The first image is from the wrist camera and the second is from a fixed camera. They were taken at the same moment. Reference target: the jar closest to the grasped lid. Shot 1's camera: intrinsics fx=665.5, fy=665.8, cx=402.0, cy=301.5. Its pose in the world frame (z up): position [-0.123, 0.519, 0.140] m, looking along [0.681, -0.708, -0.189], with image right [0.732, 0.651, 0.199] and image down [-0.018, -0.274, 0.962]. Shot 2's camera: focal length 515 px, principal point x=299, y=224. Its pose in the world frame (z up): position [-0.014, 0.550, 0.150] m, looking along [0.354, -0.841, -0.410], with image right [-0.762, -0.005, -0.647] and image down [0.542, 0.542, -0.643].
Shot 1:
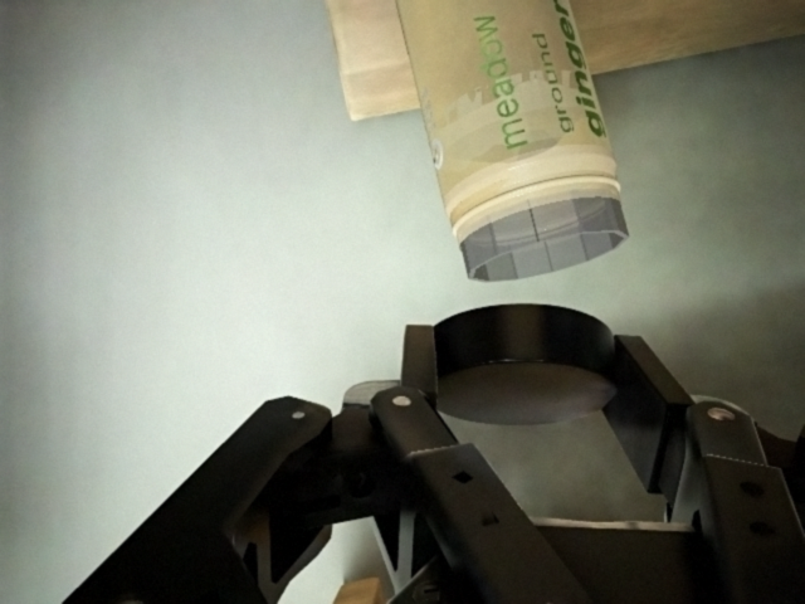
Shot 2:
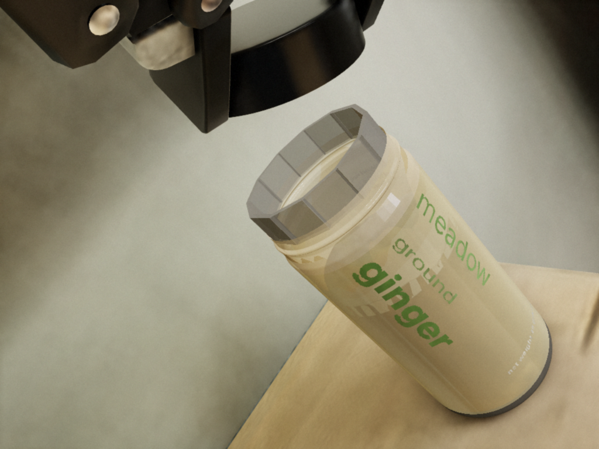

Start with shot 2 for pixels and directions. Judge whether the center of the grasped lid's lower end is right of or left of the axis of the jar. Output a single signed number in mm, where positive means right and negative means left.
10.7
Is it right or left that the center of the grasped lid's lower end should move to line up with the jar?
Left
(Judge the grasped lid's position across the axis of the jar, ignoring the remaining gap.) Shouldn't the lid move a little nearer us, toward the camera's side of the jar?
Yes
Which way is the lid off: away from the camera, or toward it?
away
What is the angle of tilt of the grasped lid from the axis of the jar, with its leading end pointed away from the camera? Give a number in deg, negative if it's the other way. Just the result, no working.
9
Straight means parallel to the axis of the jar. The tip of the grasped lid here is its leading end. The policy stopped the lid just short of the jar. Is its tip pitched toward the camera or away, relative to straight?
Its tip is pitched away from the camera.
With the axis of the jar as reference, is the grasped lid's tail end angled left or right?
Right
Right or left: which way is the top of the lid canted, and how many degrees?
Right, 19 degrees
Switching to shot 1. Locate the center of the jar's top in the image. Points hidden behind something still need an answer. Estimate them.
x=546, y=258
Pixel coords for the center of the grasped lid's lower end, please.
x=516, y=345
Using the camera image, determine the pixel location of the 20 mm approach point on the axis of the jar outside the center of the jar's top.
x=565, y=331
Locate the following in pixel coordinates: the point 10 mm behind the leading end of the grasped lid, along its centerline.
x=517, y=382
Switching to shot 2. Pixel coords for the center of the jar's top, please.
x=303, y=160
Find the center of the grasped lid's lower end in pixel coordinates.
x=276, y=71
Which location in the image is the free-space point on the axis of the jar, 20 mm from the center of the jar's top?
x=252, y=106
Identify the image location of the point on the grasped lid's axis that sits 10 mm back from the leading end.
x=262, y=34
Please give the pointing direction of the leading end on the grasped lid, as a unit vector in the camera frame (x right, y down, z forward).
[0.33, 0.76, 0.56]
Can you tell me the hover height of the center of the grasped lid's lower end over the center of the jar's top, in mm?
20.8 mm
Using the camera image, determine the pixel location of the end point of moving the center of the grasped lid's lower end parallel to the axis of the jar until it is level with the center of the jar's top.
x=325, y=127
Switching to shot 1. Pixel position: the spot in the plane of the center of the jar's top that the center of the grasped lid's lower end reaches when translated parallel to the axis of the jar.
x=497, y=269
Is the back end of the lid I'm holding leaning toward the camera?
Yes.
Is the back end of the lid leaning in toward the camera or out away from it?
toward
